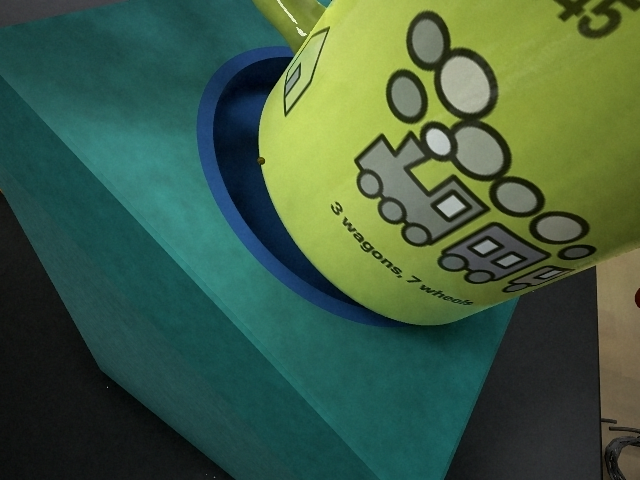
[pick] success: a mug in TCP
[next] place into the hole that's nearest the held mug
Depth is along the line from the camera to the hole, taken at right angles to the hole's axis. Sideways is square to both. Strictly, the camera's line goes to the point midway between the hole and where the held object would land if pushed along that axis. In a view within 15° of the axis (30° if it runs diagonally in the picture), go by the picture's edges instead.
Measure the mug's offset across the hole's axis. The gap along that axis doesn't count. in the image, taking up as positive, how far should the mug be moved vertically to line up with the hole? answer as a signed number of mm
+10 mm
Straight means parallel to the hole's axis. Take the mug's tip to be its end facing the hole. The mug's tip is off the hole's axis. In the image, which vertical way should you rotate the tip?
Down
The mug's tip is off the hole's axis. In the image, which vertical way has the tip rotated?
Up
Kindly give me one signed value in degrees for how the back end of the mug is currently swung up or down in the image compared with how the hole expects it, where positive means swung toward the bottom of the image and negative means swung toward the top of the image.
+2°
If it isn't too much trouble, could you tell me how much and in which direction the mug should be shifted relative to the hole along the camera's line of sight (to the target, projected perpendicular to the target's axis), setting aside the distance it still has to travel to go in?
1 mm toward the camera
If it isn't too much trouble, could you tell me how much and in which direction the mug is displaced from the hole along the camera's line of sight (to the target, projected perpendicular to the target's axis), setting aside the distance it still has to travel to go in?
1 mm away from the camera
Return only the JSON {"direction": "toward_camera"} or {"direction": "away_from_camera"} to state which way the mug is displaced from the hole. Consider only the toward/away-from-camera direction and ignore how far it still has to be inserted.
{"direction": "away_from_camera"}
